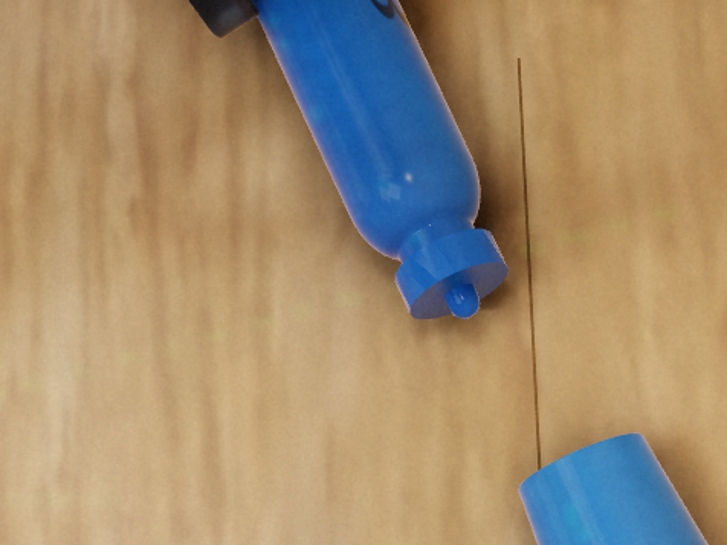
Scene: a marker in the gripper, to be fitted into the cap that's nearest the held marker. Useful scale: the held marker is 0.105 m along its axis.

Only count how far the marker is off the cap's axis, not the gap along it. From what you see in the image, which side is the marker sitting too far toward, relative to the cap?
The left
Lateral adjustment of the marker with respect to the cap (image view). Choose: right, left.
Right
